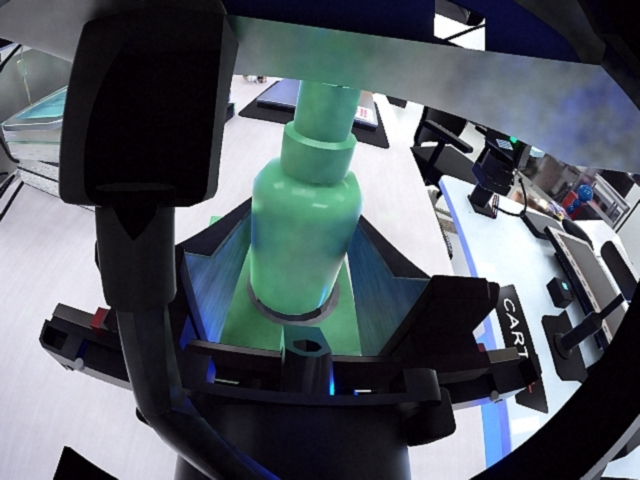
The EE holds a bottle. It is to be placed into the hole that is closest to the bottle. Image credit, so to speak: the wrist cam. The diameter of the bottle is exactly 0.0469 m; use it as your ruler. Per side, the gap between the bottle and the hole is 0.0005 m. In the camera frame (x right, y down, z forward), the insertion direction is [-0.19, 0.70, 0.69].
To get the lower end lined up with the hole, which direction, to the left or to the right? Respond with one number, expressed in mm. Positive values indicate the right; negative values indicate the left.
2.0

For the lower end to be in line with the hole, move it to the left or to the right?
right

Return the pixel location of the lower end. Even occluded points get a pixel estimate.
[291, 281]

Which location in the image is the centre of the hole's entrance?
[293, 285]

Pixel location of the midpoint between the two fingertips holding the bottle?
[302, 212]

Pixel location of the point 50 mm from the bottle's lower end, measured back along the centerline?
[303, 215]

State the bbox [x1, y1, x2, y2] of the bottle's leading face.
[251, 252, 329, 315]

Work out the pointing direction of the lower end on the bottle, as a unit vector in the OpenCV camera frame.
[-0.19, 0.70, 0.69]

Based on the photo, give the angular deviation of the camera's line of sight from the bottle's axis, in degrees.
37°

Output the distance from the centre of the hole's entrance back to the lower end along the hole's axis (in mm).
2.5 mm

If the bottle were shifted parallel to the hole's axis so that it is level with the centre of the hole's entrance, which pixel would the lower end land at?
[290, 283]
